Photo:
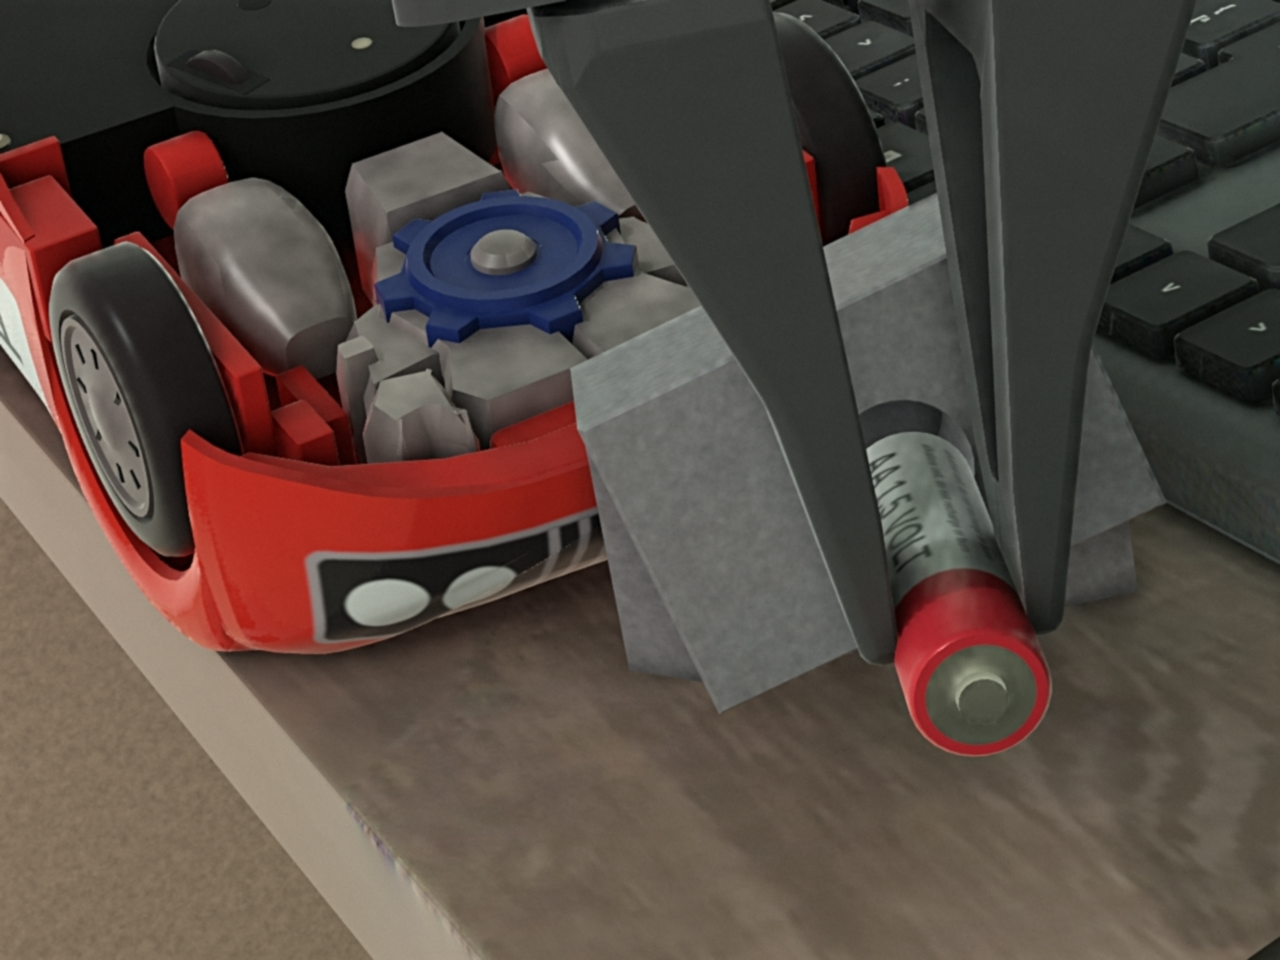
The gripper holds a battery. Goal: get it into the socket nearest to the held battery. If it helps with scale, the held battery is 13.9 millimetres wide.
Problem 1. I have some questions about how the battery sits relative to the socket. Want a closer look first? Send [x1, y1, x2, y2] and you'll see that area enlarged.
[730, 370, 1100, 740]
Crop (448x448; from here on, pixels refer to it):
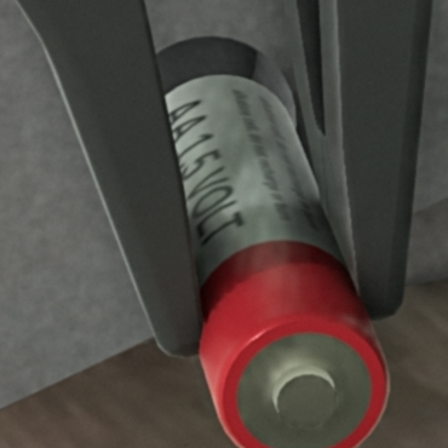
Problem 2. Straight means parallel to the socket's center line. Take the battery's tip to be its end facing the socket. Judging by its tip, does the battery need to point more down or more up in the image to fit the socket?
down
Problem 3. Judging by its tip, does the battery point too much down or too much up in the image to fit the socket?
up
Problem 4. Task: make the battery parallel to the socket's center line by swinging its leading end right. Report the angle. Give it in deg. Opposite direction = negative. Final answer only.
2
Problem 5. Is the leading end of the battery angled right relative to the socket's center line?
No
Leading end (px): (215, 144)
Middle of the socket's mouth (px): (207, 122)
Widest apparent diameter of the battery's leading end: 158 px
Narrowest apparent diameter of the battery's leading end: 141 px
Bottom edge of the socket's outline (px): (206, 208)
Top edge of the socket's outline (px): (209, 35)
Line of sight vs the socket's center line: 15 degrees
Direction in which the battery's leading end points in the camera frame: [-0.08, -0.40, 0.91]
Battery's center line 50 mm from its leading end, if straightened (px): (285, 291)
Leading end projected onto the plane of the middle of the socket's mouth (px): (204, 120)
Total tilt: 11 degrees
